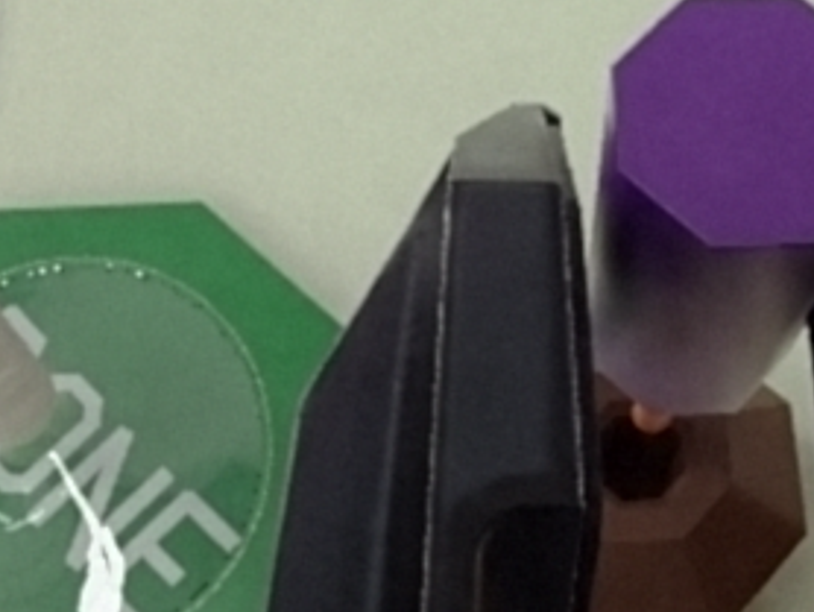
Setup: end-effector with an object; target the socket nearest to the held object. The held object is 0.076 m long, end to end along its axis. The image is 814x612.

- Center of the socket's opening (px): (638, 453)
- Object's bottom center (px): (651, 417)
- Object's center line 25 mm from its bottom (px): (673, 354)
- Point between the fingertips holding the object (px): (705, 120)
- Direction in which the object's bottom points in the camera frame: [0.02, 0.54, 0.84]
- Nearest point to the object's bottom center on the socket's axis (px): (643, 434)
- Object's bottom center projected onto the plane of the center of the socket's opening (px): (646, 436)
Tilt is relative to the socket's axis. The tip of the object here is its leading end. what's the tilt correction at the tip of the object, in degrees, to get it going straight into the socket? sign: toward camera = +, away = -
+4°
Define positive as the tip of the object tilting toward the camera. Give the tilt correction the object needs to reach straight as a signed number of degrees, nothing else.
4
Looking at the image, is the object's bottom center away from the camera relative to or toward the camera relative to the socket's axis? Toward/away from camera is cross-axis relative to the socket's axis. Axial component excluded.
Away
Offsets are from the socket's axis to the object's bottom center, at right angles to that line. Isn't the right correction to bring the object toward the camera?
Yes
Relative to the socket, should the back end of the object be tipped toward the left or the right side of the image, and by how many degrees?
Toward the left side, 2 degrees
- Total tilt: 5 degrees
